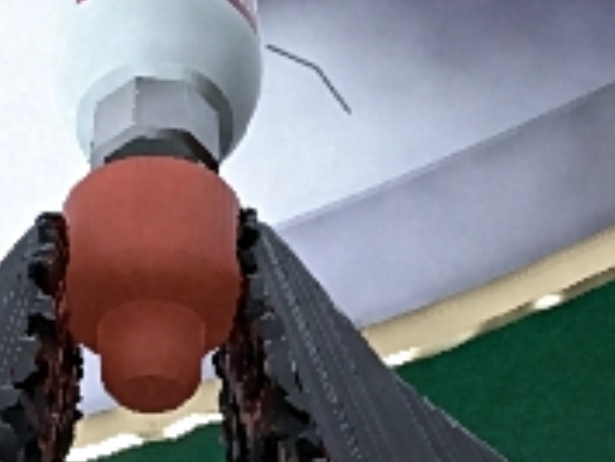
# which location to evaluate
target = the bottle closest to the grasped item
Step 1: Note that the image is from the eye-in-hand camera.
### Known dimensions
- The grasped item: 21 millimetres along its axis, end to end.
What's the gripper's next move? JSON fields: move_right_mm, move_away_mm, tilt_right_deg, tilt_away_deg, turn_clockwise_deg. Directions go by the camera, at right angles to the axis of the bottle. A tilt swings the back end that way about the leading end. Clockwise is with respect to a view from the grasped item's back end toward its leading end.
{"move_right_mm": 0.1, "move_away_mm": -2.0, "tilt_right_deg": 0, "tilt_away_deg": -6, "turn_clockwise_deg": 0}

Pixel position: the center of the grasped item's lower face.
[152, 221]

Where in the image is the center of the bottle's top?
[153, 179]

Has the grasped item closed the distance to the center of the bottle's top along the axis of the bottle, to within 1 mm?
No

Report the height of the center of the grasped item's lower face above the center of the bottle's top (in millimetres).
4.3 mm

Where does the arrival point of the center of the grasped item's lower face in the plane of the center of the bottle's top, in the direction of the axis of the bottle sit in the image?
[152, 194]
